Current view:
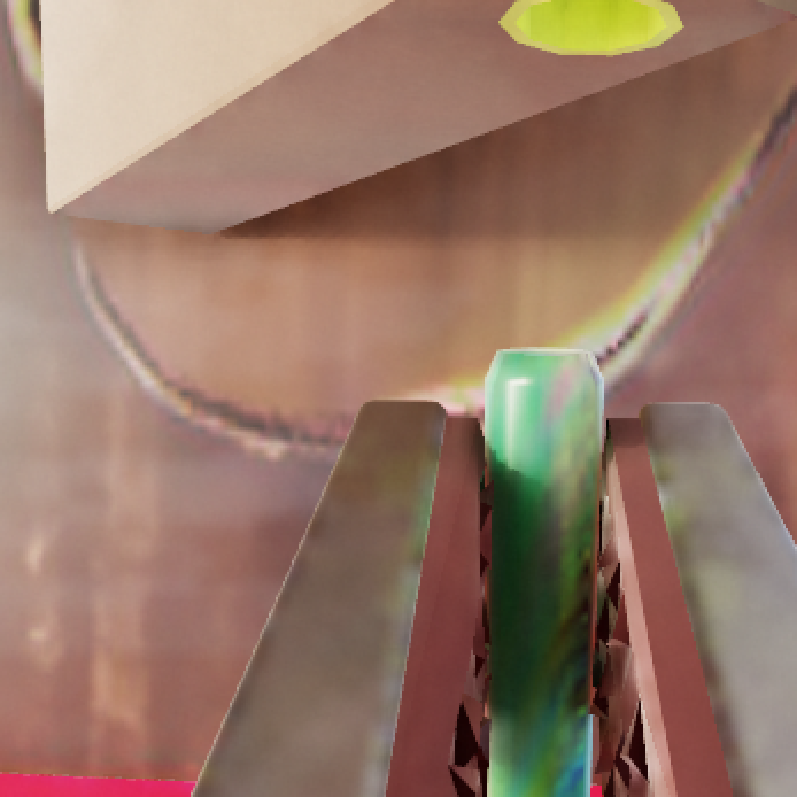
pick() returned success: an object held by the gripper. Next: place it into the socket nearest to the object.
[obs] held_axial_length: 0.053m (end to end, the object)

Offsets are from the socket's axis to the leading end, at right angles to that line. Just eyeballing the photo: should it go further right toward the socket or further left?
It should go further right.
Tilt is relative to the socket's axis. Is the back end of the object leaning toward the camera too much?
No
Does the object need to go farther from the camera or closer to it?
Farther from the camera, by 2.2 mm.
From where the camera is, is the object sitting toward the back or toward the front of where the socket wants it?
front
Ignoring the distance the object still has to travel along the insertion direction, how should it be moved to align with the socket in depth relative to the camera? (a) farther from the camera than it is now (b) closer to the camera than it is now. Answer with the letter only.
a
